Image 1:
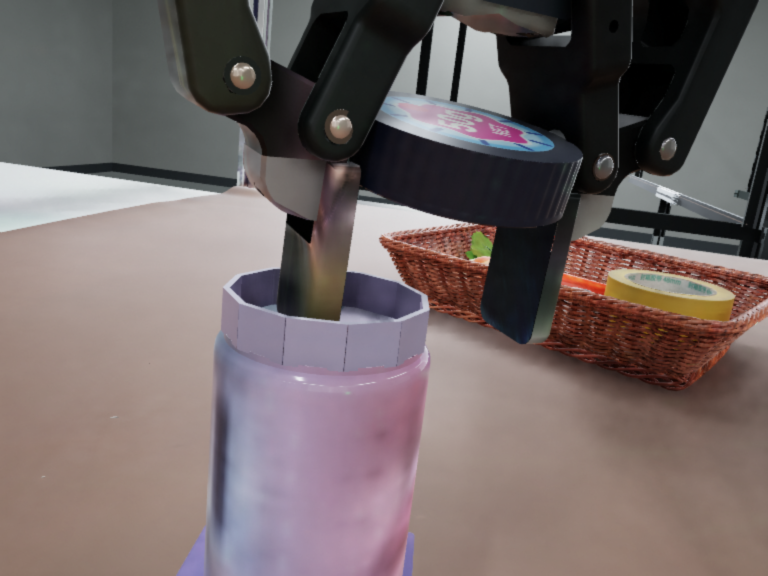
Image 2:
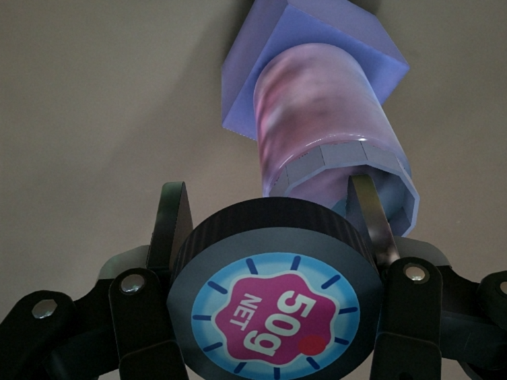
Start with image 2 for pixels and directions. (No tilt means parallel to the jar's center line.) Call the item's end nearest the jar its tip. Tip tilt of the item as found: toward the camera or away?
As found, the tip is tilted 13° away from the camera.

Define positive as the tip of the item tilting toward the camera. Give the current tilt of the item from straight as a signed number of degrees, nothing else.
-13

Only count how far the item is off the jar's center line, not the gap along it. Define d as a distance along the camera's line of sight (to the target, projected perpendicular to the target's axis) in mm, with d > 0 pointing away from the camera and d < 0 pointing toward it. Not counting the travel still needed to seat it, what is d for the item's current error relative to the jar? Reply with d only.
-8

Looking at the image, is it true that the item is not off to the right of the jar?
Yes

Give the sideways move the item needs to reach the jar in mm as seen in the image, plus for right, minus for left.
+23 mm
